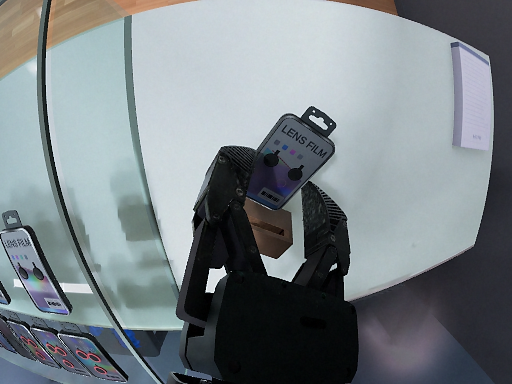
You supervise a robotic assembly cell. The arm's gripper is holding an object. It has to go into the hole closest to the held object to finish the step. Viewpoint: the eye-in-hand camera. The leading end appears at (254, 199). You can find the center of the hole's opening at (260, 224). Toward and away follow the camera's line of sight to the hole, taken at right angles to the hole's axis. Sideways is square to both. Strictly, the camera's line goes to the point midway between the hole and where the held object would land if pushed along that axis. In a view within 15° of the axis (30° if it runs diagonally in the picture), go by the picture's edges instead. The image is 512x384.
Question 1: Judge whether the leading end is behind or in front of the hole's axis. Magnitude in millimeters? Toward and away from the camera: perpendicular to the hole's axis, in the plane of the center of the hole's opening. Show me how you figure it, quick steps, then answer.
Leading end at (254, 199), hole at (260, 224)
Gap along the axis ≈ 16.4 mm
Pushed straight in, it lands at (247, 209)
Its miss has a component of 4.2 px away from the viewer
Scale that way ≈ 0.66 px/mm
Offset = 4.2 / 0.66 = 6.4 mm
Final answer: Behind, 6.4 mm

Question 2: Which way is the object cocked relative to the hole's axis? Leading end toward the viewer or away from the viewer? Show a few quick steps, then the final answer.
If it were straight, the object would be seen about 51° from end-on
It's seen about 54° from end-on
Its back end leans 54 - 51 = 3° away from the viewer, so its leading end points toward the viewer
Final answer: Toward

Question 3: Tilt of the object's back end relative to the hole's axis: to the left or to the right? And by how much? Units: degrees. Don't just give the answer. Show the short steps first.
Leading end at (254, 199)
50 mm back along its center line: (284, 164)
If it were straight, that would be at (279, 162)
The difference has a component of 5.1 px to the right
At about 1.14 px/mm, that's 5.1 / 1.14 = 4.5 mm
Its back end leans asin(4.5 / 50) = 5° that way, so its leading end points to the left
Final answer: Right, 5°
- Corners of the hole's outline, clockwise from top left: (235, 211), (284, 229), (284, 236), (234, 218)
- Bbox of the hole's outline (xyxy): [234, 211, 284, 236]
